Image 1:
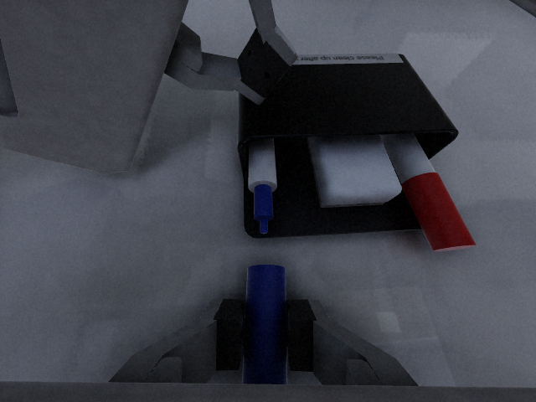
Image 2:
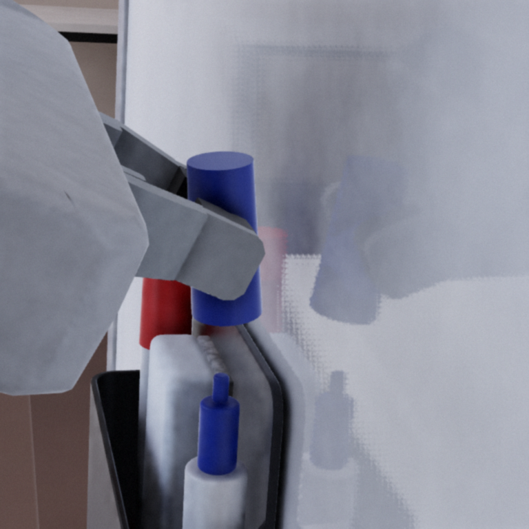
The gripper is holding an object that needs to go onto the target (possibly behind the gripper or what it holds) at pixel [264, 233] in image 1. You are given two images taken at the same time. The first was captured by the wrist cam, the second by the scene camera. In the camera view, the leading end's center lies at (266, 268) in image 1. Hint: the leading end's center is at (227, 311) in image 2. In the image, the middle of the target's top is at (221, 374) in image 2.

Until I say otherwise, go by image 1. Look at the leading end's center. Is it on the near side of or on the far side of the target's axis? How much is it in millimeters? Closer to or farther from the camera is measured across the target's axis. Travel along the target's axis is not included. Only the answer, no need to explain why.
0.5 mm to the far side
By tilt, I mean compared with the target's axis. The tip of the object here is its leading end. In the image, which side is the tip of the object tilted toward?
Right
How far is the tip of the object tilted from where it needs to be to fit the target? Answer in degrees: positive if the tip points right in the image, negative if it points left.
+3.8°
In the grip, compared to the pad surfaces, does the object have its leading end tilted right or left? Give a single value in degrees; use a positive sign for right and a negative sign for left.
0.1
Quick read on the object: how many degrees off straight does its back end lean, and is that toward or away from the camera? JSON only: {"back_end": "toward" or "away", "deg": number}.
{"back_end": "toward", "deg": 6.9}
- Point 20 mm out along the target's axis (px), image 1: (265, 272)
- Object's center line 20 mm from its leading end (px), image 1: (265, 316)
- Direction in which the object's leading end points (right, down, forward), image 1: [0.01, -0.85, 0.53]
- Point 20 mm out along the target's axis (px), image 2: (226, 304)
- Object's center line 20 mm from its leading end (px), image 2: (223, 241)
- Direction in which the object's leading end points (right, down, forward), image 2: [0.03, 0.93, 0.37]
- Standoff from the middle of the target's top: 18.1 mm
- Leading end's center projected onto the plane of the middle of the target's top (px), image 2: (222, 374)
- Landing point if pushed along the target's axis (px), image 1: (264, 233)
